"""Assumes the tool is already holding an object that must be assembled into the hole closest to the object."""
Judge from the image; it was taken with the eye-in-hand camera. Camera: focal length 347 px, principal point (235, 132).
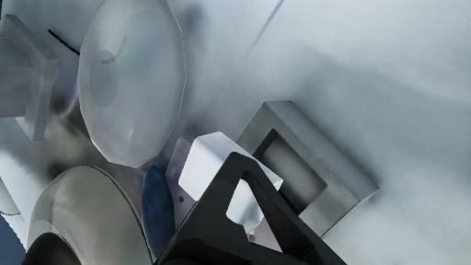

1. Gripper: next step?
Tilt the object's tail end 5° up in the image, pivoting on its leading end. Roll it 10° clockwise, as seen from its tail end. Shift the object 6 mm down in the image and 10 mm towards the camera. Then guide it straight in.
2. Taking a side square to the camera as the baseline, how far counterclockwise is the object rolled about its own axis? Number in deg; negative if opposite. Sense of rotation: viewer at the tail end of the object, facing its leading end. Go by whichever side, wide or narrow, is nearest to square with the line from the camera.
32
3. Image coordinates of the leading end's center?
(240, 176)
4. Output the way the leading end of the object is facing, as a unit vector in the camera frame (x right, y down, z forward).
[0.60, -0.17, 0.78]
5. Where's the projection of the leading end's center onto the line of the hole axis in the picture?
(256, 183)
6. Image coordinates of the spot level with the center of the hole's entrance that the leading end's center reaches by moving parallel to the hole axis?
(266, 168)
